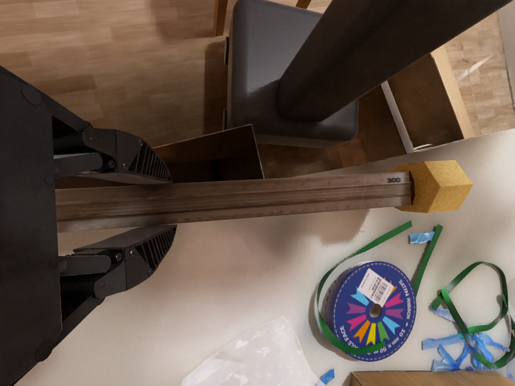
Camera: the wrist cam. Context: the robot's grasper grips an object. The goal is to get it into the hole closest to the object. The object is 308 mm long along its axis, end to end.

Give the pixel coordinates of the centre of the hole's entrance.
[412, 187]

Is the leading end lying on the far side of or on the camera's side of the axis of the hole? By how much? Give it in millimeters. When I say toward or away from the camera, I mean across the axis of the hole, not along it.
0 mm

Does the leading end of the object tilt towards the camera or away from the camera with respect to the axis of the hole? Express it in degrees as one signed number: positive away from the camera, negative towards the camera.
-3.9

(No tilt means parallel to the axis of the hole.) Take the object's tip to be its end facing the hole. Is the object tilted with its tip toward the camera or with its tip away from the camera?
It's tilted 3.9° with its tip toward the camera.

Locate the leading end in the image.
[409, 188]

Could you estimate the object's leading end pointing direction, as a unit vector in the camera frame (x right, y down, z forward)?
[0.98, -0.06, 0.17]

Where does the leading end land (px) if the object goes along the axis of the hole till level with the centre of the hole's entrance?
[412, 188]

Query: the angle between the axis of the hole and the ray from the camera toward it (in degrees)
42.7

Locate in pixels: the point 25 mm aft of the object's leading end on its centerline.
[386, 190]
